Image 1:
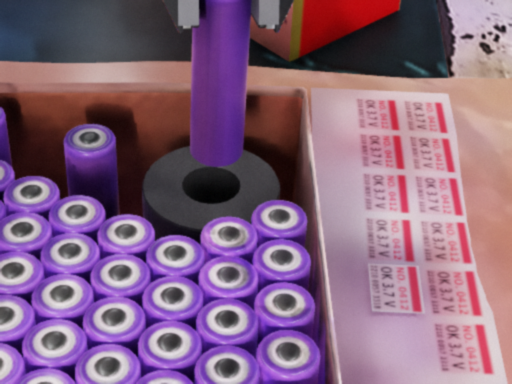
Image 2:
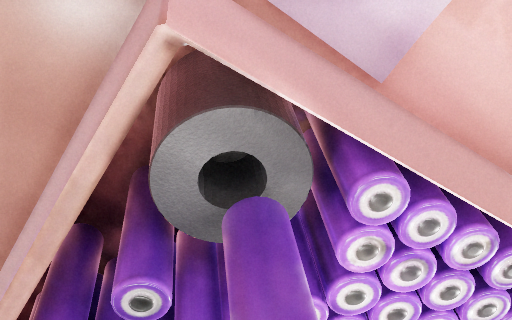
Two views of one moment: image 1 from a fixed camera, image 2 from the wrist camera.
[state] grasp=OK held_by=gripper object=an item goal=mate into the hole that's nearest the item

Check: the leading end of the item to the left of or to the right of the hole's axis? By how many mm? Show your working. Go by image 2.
Leading end at x=255, y=222, hole at x=232, y=181
Gap along the axis ≈ 18.2 mm
Pushed straight in, it lands at x=248, y=183
Its miss has a component of 14.8 px right
Scale that way ≈ 3.38 px/mm
Offset = 14.8 / 3.38 = 4.4 mm
=> Right, 4.4 mm
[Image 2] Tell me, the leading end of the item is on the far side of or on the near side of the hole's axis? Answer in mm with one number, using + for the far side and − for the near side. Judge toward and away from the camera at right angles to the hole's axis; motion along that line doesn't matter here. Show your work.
Image 2: leading end at x=255, y=222, hole at x=232, y=181
Image 1: leading end at x=216, y=152, hole at x=211, y=184
Let g be the gap along the axis, d the offset away from image 2's camera, and s the offset to the right in image 2
s ≈ 4.4 mm
In image 2 it looks 11.6 mm out along the axis: 0.57 g + 0.82 d - 0.02 s = 11.6
In image 1 it looks 11.2 mm out along the axis: 0.77 g - 0.41 d - 0.48 s = 11.2
Solving: g = 18.2 mm, d = 1.6 mm
=> 1.6
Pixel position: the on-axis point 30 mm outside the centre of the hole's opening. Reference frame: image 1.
x=212, y=115
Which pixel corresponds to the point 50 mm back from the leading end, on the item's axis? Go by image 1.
x=221, y=23
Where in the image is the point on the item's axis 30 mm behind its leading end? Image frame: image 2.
x=271, y=307
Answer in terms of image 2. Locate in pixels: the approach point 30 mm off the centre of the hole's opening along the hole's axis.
x=242, y=249
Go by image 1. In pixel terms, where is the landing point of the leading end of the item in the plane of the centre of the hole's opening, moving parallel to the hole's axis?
x=215, y=193
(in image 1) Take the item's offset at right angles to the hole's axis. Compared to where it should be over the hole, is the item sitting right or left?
right
